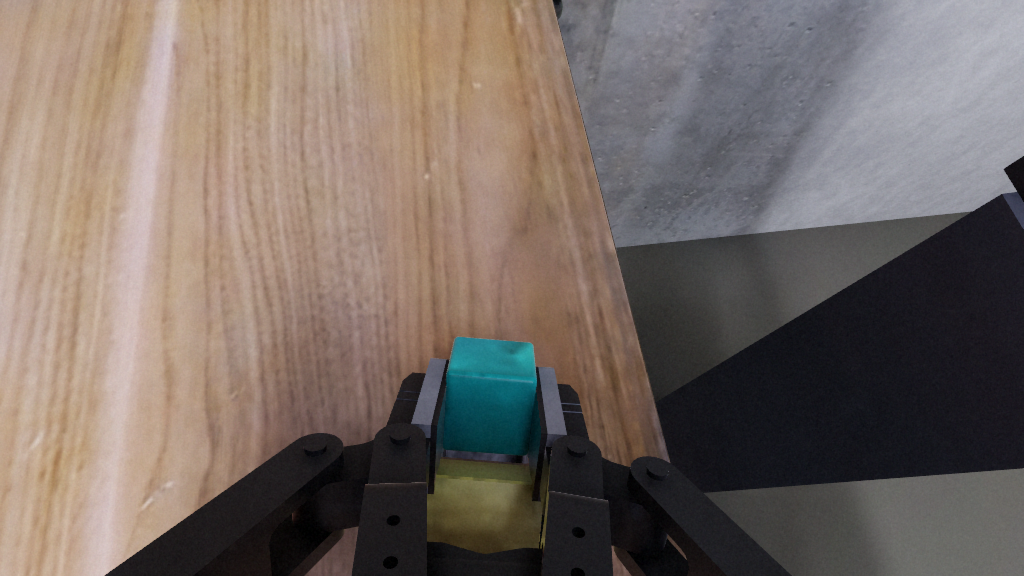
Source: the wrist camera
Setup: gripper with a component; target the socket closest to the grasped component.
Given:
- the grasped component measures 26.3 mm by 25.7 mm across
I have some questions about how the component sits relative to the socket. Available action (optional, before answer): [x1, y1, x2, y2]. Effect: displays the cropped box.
[400, 340, 620, 560]
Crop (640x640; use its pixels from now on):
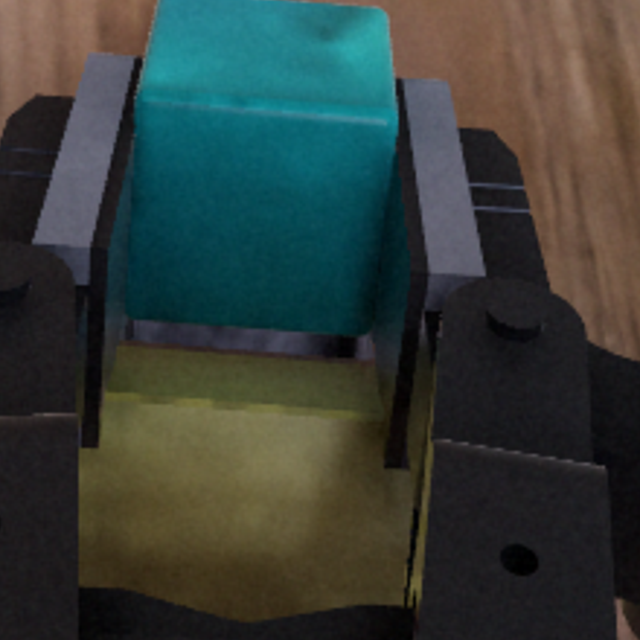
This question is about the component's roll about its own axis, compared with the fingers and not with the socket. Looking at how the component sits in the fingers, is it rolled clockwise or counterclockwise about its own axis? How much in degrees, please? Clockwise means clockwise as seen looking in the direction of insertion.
0.5 degrees clockwise
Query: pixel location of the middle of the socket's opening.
[244, 313]
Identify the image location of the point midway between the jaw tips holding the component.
[260, 172]
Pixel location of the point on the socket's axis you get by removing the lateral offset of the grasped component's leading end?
[249, 255]
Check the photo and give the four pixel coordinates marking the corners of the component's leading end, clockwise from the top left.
[145, 189], [365, 206], [372, 343], [120, 324]
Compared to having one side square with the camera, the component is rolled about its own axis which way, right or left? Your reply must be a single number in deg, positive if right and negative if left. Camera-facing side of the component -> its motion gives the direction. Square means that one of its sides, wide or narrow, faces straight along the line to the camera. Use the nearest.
0.8
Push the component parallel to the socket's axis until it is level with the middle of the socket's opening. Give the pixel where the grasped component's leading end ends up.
[246, 321]
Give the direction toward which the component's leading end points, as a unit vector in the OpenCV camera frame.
[-0.09, 0.94, 0.33]
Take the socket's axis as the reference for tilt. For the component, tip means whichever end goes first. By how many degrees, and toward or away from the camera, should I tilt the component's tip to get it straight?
21.3 degrees, toward the camera.
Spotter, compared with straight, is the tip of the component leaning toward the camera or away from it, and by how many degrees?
Away from the camera, 21.3°
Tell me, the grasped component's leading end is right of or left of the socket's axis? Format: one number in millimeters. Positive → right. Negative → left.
0
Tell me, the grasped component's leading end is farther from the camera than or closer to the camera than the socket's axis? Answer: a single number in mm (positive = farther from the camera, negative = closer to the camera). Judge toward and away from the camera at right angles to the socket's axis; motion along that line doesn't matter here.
-3
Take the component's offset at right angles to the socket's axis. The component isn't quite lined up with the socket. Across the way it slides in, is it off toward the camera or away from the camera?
toward
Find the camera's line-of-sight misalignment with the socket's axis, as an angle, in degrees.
74.9
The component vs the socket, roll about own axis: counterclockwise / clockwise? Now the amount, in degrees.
0.4 degrees counterclockwise
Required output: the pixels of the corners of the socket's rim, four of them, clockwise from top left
[132, 273], [360, 292], [375, 360], [108, 338]
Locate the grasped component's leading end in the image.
[251, 261]
